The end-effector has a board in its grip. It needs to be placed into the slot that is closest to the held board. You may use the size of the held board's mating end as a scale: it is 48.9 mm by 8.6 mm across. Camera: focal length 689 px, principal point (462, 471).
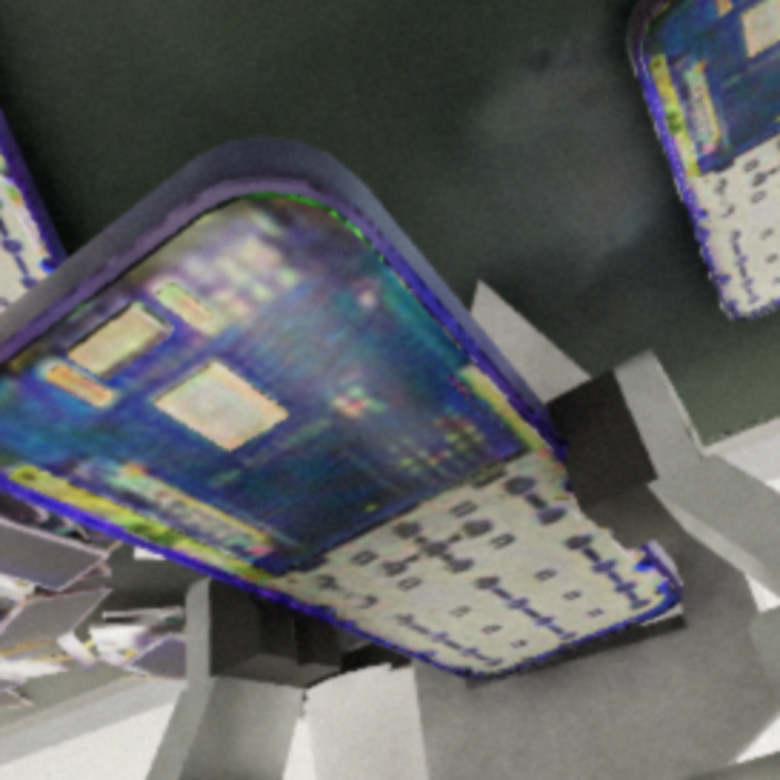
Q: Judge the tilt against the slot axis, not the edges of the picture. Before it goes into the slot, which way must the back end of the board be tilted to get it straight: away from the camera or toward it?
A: The back end must be tilted 4° toward the camera.

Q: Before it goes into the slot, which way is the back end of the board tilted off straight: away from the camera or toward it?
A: The back end is tilted 4° away from the camera.

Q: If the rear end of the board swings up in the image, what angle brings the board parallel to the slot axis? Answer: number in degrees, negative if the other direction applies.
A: -4

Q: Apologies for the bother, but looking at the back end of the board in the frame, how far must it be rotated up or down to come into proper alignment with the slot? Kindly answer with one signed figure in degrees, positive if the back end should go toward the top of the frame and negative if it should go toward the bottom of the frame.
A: -4°

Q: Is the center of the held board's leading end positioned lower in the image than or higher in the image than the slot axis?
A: Higher

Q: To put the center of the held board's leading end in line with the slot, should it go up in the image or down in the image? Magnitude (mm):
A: Down, 3 mm

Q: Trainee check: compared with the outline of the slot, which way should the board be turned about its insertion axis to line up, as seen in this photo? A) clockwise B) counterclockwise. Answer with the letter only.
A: A

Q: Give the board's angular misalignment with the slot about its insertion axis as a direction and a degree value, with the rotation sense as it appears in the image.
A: anticlockwise 5 deg

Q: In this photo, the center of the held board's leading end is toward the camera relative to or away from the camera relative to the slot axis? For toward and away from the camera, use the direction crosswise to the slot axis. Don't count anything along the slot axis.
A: Toward

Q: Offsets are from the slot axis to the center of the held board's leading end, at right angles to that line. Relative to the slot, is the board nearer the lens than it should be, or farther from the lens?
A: Nearer
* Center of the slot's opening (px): (565, 638)
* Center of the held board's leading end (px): (579, 630)
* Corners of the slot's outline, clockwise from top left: (460, 647), (672, 580), (688, 627), (467, 690)
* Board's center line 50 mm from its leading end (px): (455, 545)
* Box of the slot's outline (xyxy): [460, 580, 688, 690]
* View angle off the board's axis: 26 deg
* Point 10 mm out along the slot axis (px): (547, 630)
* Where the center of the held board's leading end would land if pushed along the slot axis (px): (582, 631)
